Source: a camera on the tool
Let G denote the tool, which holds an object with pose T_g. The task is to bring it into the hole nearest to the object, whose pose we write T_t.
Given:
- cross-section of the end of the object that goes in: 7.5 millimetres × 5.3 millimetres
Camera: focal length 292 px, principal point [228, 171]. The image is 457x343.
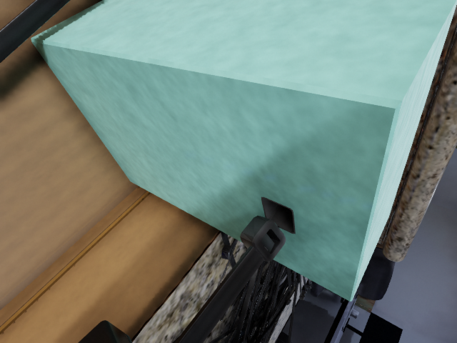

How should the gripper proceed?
Tilt the object's back end 3° right and 3° closer to the camera, pivoting on its leading end. Twist it 27° clockwise, as seen from its back end. Then push it straight in.
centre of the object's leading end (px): [273, 225]
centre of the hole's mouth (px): [278, 215]
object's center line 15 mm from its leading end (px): [230, 282]
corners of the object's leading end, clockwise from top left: [257, 212], [273, 215], [289, 239], [273, 234]
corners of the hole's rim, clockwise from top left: [261, 197], [291, 210], [294, 233], [267, 220]
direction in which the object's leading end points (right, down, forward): [0.63, -0.67, 0.40]
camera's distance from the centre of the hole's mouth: 6.6 cm
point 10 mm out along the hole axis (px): [254, 252]
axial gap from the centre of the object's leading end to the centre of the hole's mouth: 2.6 mm
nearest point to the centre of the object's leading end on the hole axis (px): [272, 224]
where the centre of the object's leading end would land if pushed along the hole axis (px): [279, 216]
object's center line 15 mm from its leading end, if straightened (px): [233, 284]
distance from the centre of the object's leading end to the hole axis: 0.2 mm
